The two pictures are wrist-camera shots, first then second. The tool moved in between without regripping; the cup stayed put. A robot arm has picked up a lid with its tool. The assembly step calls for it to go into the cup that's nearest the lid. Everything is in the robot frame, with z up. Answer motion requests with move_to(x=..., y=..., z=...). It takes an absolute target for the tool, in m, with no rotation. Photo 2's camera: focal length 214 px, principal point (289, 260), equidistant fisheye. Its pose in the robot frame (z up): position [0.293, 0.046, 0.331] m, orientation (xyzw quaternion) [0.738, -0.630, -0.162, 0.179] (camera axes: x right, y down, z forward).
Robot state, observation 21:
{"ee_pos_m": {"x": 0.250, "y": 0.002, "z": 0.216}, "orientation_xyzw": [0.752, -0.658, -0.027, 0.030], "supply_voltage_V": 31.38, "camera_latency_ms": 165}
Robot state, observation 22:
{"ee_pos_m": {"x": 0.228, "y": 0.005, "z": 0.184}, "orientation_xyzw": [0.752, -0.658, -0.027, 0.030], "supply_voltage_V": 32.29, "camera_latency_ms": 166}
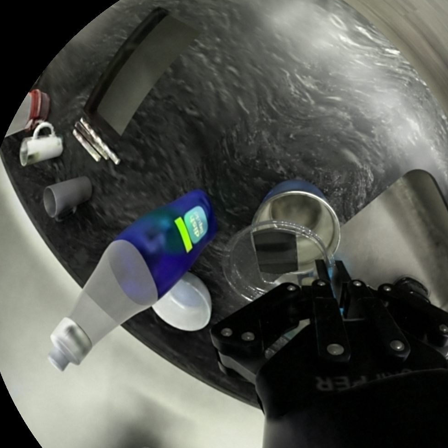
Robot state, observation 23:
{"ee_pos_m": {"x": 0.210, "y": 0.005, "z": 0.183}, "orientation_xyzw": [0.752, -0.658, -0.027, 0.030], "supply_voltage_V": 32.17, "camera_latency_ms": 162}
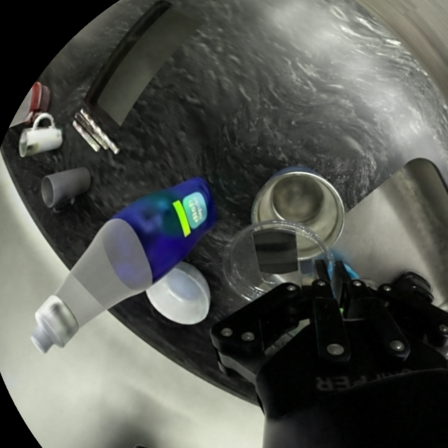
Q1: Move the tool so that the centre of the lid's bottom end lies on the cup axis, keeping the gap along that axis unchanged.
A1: move_to(x=0.238, y=-0.008, z=0.183)
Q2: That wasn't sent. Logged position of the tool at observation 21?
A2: {"x": 0.250, "y": 0.002, "z": 0.216}
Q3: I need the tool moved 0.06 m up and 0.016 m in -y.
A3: move_to(x=0.210, y=-0.011, z=0.243)
